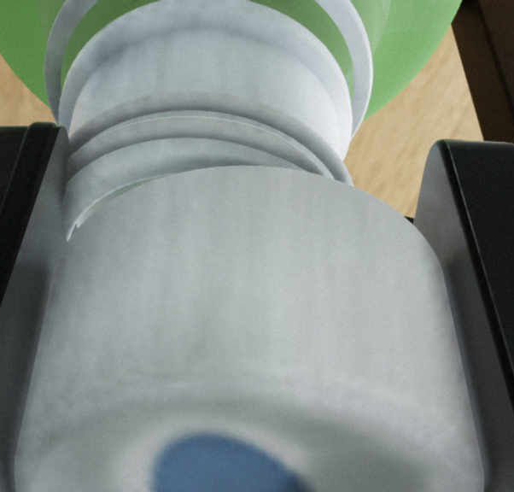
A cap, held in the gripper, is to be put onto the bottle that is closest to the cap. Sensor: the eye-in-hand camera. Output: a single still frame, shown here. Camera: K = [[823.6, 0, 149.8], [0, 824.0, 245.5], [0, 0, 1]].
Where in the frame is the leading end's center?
(243, 314)

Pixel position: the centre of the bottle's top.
(195, 272)

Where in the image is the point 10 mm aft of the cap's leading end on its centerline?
(242, 425)

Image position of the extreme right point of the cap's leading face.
(442, 323)

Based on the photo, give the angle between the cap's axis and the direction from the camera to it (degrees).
50°

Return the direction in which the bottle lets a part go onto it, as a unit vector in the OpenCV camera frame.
[0.09, -0.74, 0.67]

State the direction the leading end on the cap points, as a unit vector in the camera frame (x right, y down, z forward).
[0.09, -0.71, 0.70]

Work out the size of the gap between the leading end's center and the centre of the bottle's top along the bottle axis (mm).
5.7 mm

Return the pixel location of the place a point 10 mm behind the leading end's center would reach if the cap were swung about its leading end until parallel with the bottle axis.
(241, 429)

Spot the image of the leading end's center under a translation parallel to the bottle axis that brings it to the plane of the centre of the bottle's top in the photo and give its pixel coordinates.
(244, 258)

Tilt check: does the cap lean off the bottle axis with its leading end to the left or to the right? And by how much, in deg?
0°

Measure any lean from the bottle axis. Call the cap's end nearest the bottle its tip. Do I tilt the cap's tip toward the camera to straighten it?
Yes.
